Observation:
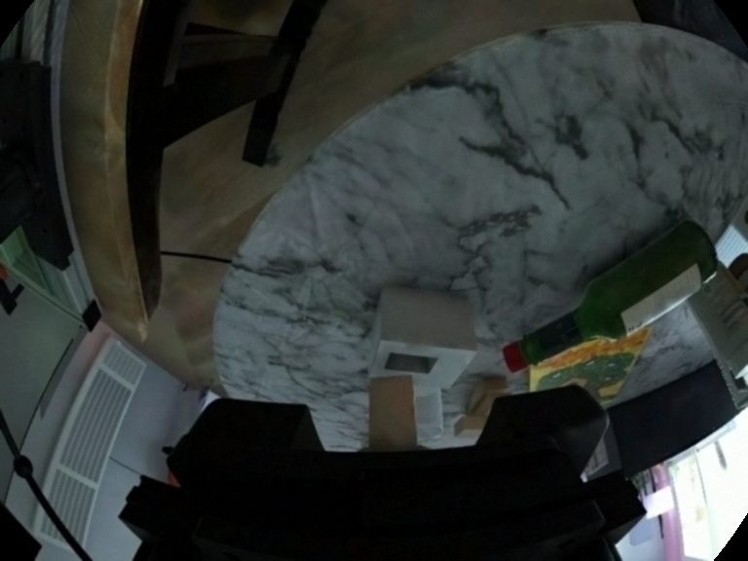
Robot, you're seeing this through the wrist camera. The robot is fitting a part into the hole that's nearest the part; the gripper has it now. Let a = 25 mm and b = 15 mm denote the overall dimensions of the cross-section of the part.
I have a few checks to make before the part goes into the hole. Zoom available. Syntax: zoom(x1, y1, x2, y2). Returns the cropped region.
zoom(320, 290, 500, 470)
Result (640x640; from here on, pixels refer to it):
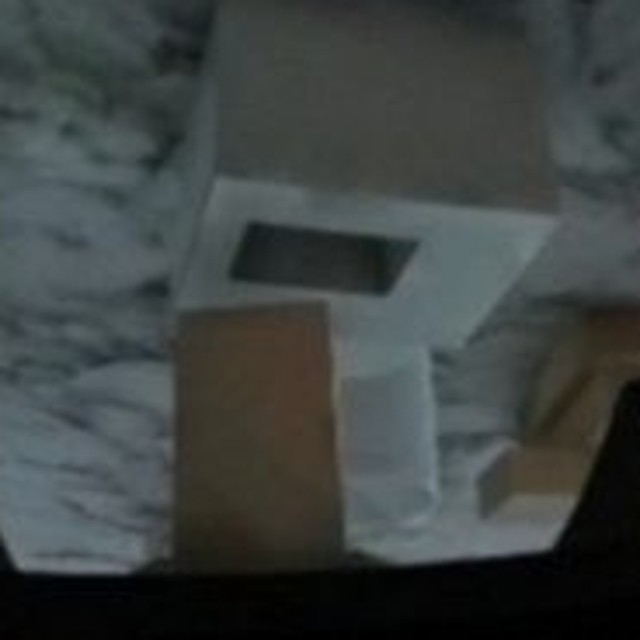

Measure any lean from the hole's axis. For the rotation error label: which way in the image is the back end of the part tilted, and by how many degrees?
Right, 3°

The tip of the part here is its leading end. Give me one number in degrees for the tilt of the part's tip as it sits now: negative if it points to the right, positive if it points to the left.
+3°

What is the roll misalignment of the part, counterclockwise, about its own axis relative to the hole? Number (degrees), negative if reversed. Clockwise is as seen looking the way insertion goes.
18

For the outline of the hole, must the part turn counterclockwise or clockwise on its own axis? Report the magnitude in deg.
18° clockwise

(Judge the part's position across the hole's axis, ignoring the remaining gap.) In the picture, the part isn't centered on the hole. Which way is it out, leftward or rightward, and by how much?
Leftward, 11.0 mm

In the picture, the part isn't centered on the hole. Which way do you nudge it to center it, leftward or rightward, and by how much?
Rightward, 11.0 mm
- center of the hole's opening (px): (321, 261)
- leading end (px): (256, 325)
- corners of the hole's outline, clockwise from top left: (248, 220), (421, 241), (387, 297), (226, 279)
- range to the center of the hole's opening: 19.1 cm
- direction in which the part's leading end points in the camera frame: [0.01, -0.65, 0.76]
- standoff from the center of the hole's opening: 12.6 mm
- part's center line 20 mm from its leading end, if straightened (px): (252, 434)
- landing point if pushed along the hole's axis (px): (258, 262)
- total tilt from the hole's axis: 4°
